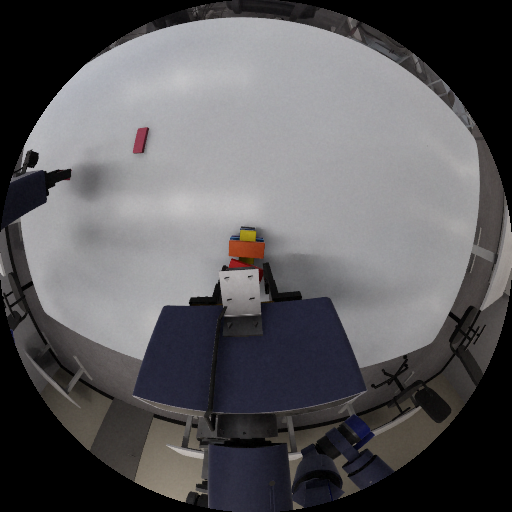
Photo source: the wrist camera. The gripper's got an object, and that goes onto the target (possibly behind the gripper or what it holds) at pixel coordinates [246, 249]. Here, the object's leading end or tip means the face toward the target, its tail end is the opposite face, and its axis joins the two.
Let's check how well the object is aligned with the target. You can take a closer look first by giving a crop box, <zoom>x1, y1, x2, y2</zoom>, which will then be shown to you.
<zoom>210, 230, 310, 330</zoom>
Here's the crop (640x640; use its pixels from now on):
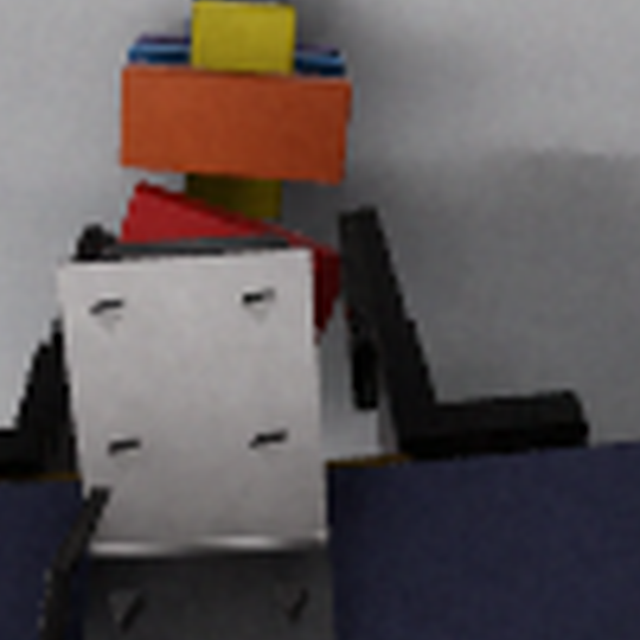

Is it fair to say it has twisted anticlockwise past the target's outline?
No

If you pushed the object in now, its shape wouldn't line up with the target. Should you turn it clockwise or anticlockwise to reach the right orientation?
Turn it anticlockwise.

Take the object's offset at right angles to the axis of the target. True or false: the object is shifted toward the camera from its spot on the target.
False

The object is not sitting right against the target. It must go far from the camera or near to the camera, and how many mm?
Near to the camera, by 26.0 mm.

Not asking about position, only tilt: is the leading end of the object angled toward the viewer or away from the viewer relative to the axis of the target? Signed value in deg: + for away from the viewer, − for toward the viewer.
3

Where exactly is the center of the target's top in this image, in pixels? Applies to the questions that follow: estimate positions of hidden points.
(233,127)

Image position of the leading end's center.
(228,259)

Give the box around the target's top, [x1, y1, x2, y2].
[116, 68, 354, 186]

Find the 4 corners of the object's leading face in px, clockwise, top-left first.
(138,178), (350,250), (315,337), (108,269)

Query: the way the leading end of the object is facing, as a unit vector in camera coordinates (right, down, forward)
[-0.02, -0.27, 0.96]

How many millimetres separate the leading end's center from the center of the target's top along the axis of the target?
Hard to tell from this far: roughly 0 to 7 mm. A closer look would settle it.

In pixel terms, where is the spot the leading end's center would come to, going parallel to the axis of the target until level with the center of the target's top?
(229,256)
